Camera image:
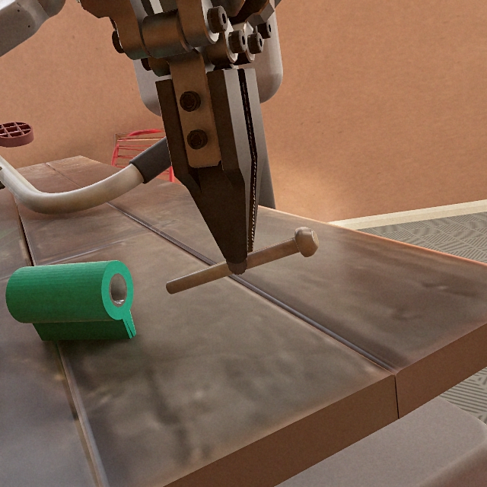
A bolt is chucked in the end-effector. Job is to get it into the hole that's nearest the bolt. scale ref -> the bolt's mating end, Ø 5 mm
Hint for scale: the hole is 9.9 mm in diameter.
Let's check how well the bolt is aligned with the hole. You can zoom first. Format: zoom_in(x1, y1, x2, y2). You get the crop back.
zoom_in(70, 220, 250, 400)
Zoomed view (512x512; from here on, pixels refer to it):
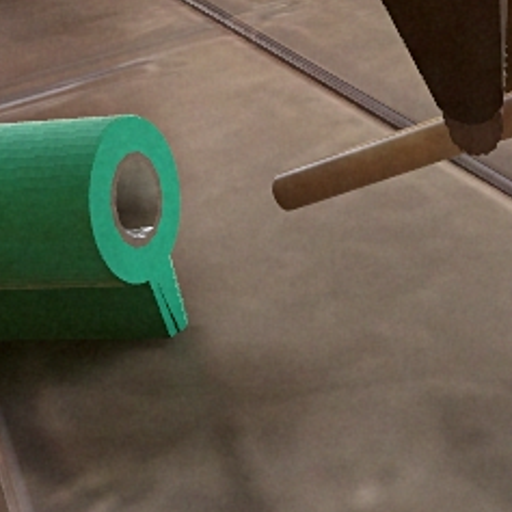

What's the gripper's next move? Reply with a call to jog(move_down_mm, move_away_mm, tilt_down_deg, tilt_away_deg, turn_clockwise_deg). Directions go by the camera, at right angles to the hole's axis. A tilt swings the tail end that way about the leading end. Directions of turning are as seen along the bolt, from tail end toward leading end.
jog(-0.1, 0.3, 13, 7, 0)

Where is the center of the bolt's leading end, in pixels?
x=282, y=192

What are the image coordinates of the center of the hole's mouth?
x=137, y=199

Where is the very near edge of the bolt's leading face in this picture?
x=271, y=193

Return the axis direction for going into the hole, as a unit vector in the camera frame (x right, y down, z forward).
[-0.95, 0.07, 0.30]

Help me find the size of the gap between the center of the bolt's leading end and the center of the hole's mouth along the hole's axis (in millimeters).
20.2 mm

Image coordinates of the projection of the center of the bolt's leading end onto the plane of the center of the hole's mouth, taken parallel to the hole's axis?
x=136, y=200
